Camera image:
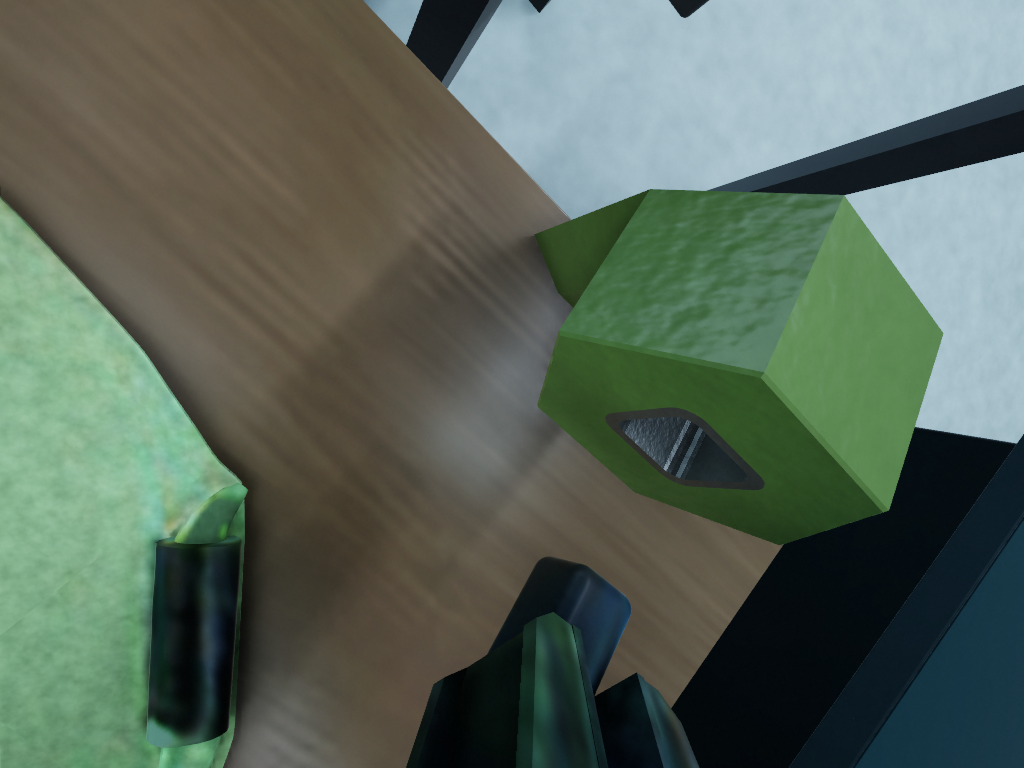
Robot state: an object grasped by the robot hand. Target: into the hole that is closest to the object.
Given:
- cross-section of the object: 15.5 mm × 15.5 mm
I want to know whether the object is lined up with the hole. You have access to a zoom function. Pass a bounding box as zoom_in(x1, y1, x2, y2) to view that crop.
zoom_in(540, 330, 830, 620)
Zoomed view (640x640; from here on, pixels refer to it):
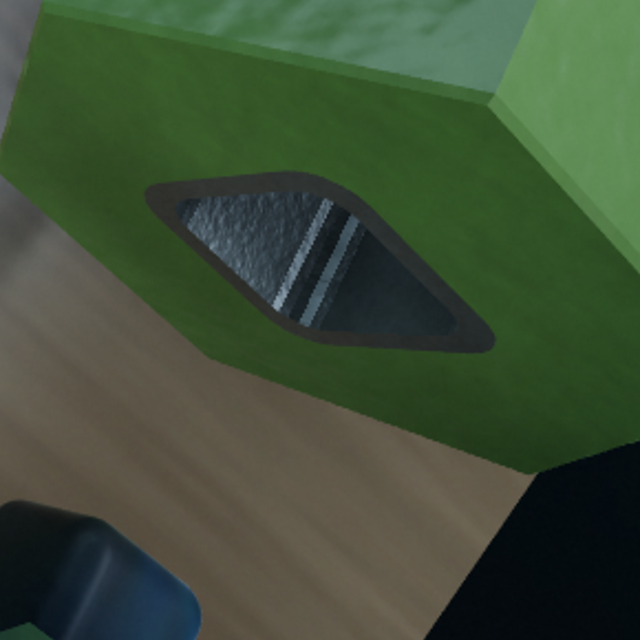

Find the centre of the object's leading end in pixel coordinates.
[107, 542]

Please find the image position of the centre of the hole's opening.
[310, 266]

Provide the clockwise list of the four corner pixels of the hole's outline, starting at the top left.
[158, 201], [326, 188], [476, 338], [297, 329]

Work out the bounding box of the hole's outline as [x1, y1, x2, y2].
[158, 188, 476, 338]

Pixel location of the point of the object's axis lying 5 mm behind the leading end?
[80, 596]

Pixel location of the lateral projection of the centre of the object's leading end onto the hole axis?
[171, 551]

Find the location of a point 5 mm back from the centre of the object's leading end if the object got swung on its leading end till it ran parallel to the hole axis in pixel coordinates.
[79, 595]

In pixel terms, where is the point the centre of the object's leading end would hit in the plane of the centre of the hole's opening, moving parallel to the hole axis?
[240, 281]

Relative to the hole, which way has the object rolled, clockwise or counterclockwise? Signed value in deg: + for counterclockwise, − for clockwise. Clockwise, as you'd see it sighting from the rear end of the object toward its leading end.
-1

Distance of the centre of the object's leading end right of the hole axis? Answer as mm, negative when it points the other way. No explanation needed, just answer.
-5

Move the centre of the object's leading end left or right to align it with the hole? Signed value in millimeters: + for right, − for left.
5

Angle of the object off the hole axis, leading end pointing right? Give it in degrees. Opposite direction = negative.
-1

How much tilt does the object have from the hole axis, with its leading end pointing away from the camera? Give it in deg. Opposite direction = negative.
1

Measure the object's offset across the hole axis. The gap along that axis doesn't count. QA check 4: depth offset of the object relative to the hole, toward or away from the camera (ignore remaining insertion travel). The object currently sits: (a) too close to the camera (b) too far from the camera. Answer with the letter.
b

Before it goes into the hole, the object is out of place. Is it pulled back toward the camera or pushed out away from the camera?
Pushed out

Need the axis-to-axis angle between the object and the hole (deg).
1°
